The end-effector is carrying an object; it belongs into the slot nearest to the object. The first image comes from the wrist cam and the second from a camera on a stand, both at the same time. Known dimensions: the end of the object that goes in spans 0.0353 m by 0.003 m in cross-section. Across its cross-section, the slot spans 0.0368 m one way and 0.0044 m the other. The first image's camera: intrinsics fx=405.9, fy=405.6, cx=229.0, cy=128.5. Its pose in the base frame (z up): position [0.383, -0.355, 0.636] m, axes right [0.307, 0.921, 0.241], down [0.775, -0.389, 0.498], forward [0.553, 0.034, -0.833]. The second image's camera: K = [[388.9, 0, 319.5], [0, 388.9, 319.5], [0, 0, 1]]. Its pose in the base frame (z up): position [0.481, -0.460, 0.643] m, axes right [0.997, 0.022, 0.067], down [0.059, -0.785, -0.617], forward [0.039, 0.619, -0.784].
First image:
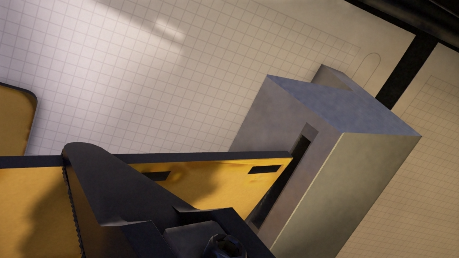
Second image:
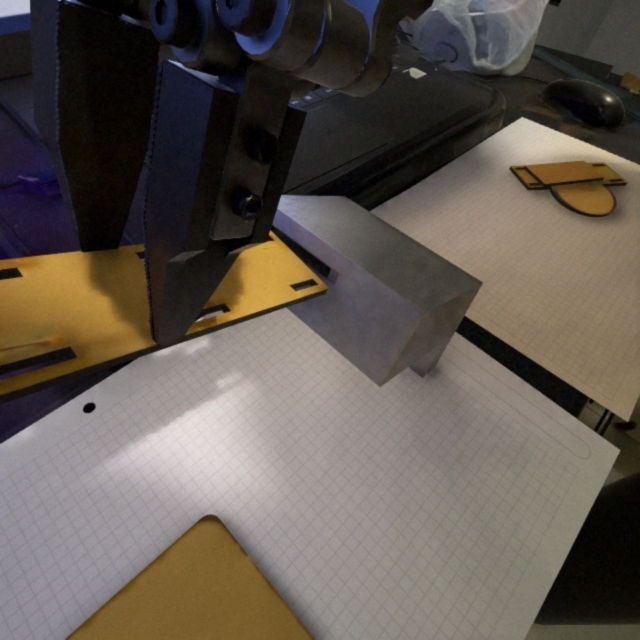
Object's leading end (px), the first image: (262, 191)
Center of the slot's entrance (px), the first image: (279, 183)
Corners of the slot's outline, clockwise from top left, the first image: (301, 133), (311, 141), (258, 229), (250, 220)
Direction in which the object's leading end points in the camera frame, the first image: [0.72, 0.02, 0.69]
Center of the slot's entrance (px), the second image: (296, 248)
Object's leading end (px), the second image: (297, 260)
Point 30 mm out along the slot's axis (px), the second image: (237, 256)
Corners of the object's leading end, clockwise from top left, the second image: (270, 229), (329, 288), (325, 294), (268, 235)
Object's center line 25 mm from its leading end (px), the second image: (249, 271)
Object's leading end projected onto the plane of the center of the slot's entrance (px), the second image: (302, 260)
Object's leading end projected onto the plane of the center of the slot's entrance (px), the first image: (268, 190)

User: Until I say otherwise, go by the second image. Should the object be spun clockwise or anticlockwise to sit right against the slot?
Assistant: anticlockwise

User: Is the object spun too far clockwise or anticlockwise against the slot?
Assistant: clockwise

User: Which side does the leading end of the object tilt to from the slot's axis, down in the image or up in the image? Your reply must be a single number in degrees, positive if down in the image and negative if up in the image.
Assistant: -1.5

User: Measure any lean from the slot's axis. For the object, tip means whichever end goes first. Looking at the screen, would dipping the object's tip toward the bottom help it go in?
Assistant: Yes

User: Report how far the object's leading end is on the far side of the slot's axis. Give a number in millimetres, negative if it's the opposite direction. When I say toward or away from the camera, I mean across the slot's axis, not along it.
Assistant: -2.5

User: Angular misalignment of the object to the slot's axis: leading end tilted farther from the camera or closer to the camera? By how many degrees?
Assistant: 0.3° farther

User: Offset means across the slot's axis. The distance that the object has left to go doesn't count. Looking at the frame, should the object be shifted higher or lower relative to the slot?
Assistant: Higher

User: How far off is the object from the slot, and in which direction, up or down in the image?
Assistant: 4.7 mm down

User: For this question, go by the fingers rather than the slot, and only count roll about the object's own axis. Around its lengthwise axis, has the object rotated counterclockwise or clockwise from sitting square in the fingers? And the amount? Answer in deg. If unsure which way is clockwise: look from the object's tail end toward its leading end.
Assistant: 8.8° clockwise
